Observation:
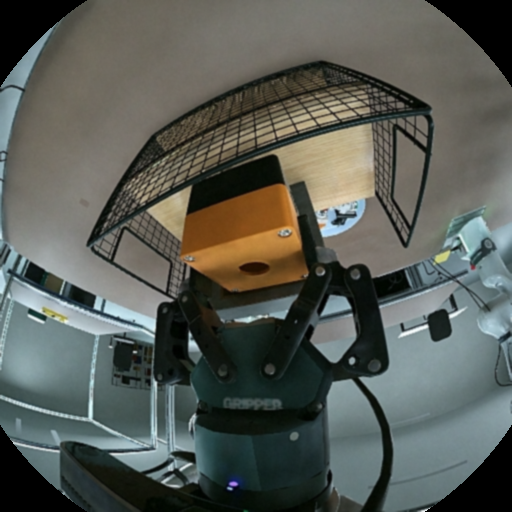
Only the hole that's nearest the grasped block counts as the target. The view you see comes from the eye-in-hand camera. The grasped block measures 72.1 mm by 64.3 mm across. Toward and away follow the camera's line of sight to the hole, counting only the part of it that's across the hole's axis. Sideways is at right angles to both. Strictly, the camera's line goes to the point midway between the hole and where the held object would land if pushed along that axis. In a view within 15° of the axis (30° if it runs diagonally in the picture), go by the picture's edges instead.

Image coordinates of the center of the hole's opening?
(259, 255)
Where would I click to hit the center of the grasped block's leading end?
(267, 252)
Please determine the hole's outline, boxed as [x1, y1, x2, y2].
[223, 216, 304, 296]
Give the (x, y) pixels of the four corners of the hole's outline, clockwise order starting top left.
(225, 237), (292, 216), (304, 278), (223, 296)
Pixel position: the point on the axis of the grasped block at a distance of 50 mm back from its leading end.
(245, 222)
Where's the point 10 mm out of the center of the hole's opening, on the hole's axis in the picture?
(255, 249)
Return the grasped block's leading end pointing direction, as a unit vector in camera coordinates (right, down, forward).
[0.36, 0.43, 0.83]
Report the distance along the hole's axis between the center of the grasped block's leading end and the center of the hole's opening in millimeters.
5 mm
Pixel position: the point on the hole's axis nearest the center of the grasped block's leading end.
(257, 252)
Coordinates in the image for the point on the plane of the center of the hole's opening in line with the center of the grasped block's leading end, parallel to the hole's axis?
(269, 255)
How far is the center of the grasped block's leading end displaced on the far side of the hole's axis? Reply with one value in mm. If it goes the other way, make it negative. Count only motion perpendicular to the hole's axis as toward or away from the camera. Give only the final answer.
-8
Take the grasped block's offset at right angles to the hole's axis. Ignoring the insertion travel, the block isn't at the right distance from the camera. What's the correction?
Move it farther from the camera.
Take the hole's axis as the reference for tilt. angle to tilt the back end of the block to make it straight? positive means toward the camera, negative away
-4.9°
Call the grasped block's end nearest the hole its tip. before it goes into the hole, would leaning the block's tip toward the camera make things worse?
no
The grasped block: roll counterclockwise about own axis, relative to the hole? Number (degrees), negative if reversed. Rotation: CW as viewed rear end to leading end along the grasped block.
-0.9
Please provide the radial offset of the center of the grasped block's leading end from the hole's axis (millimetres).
11 mm
